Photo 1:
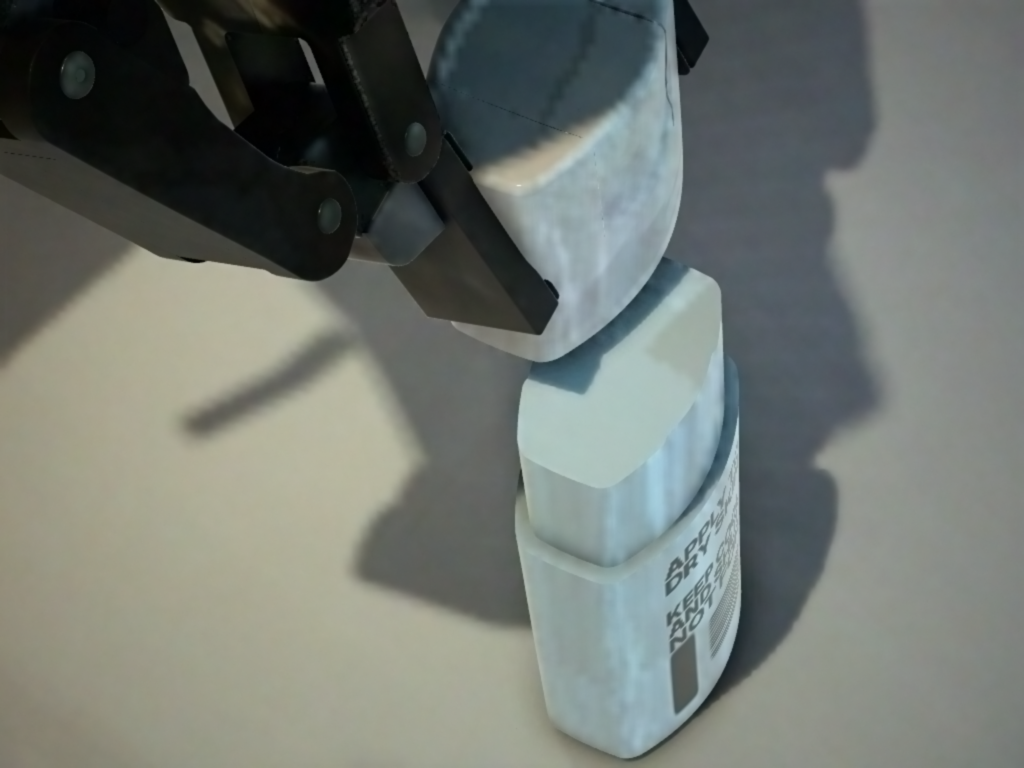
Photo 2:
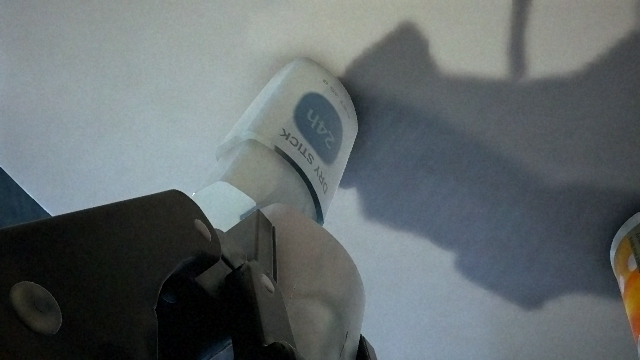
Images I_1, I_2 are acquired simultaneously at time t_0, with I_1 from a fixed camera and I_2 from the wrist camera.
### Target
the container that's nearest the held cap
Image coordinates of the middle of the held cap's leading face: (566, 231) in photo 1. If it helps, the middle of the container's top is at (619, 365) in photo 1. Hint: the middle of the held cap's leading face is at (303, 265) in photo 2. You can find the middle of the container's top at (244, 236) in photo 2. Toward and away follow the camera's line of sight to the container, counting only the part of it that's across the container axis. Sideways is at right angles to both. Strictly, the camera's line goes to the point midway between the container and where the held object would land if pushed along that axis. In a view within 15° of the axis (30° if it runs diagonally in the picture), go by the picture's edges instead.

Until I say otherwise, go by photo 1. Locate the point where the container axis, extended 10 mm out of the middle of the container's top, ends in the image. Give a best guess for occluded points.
(616, 331)
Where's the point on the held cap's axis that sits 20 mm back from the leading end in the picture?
(556, 156)
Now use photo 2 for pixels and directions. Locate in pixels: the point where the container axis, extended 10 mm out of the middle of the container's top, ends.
(232, 256)
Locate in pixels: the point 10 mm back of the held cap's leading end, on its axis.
(295, 288)
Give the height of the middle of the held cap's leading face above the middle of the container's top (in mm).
6.6
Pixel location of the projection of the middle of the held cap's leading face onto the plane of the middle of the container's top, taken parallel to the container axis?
(308, 251)
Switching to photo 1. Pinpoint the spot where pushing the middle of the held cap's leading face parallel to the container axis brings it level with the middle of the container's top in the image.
(568, 254)
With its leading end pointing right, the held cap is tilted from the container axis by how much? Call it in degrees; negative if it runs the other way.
1
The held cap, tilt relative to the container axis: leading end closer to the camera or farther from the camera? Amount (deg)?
1° closer
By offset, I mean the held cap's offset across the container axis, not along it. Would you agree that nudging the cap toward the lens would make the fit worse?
No
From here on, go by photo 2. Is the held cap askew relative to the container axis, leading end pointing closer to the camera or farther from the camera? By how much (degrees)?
1° farther
